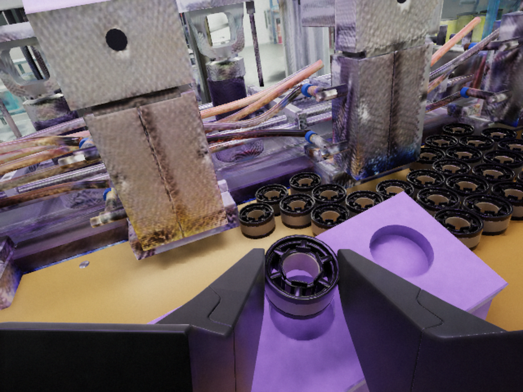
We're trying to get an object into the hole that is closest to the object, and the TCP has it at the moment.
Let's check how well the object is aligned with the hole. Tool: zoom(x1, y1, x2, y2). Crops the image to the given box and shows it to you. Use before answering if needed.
zoom(220, 190, 370, 340)
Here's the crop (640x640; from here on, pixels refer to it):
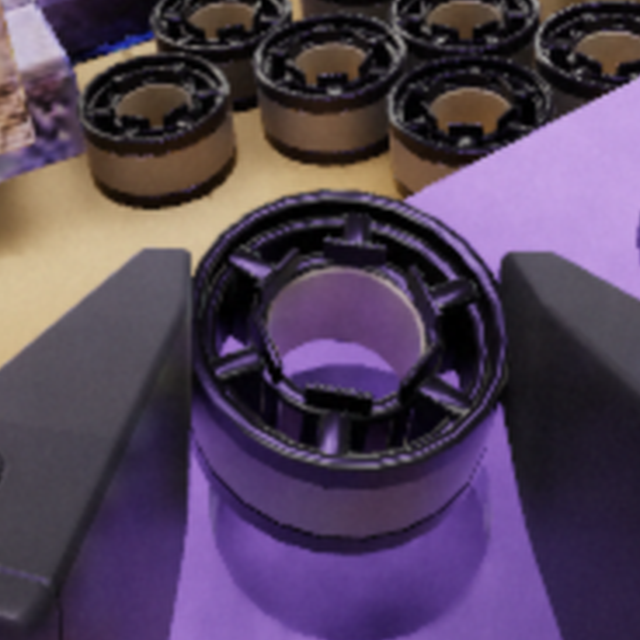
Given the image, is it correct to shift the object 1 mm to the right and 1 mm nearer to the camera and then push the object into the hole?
Not yet. Swing the object's rear end 5 degrees to the left and 5 degrees nearer to the camera, pivoting on its leading end. Then make that move, and push it straight in.
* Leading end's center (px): [334, 407]
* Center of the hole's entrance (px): [348, 495]
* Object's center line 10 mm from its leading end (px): [343, 344]
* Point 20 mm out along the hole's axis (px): [346, 404]
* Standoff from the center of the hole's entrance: 18 mm
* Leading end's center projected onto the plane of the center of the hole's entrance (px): [337, 489]
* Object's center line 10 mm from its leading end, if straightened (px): [332, 354]
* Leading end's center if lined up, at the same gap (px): [346, 413]
